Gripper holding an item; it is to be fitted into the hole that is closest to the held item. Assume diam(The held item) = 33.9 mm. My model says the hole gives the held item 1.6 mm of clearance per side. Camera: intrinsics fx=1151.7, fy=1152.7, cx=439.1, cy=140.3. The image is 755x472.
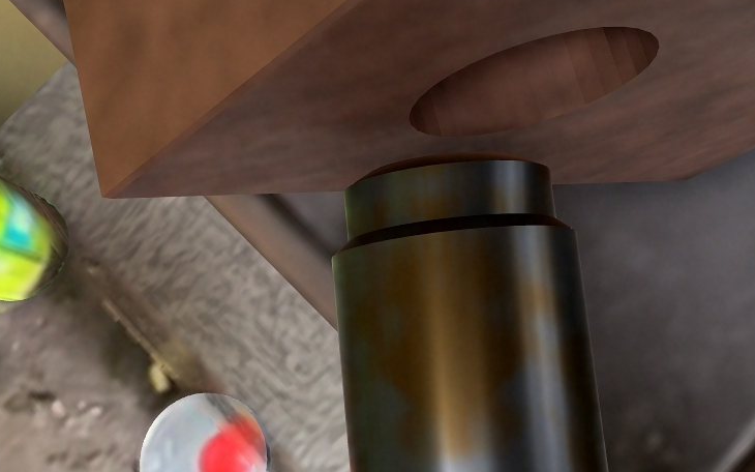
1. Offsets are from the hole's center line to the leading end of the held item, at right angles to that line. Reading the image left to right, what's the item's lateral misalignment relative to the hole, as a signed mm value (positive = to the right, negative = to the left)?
-15 mm
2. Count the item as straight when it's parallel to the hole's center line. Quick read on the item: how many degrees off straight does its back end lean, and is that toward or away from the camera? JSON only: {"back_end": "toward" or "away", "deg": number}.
{"back_end": "away", "deg": 4}
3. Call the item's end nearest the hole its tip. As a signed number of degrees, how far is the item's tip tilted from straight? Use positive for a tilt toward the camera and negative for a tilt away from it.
+4°
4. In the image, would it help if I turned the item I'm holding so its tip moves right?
No
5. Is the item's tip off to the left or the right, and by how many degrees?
The right, 10°
